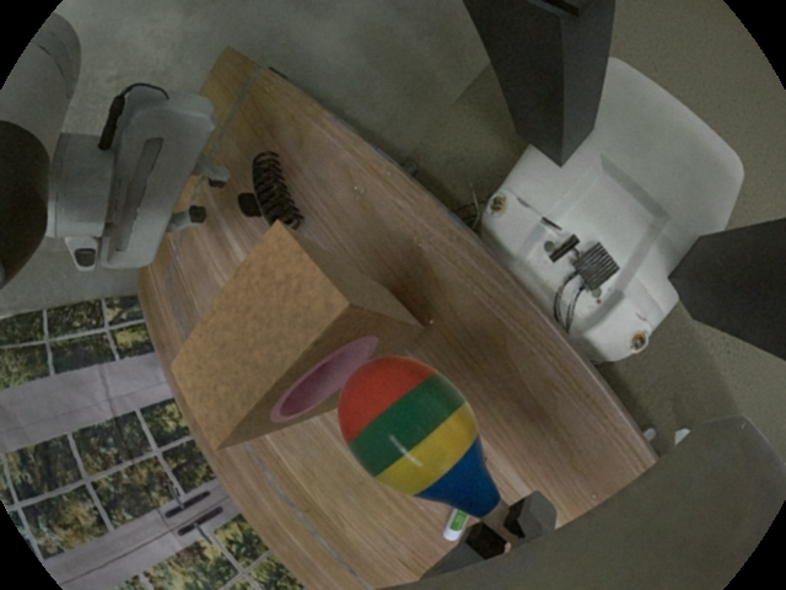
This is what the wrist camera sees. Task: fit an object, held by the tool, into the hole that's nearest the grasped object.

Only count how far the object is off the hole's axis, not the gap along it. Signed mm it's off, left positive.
-16.4 mm
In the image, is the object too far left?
No
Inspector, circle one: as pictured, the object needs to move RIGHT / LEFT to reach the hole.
Left
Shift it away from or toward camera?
Away
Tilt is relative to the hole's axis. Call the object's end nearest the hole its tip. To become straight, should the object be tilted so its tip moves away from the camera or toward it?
It should be tilted so its tip moves toward the camera.
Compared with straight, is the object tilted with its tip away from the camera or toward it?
It's tilted with its tip away from the camera.
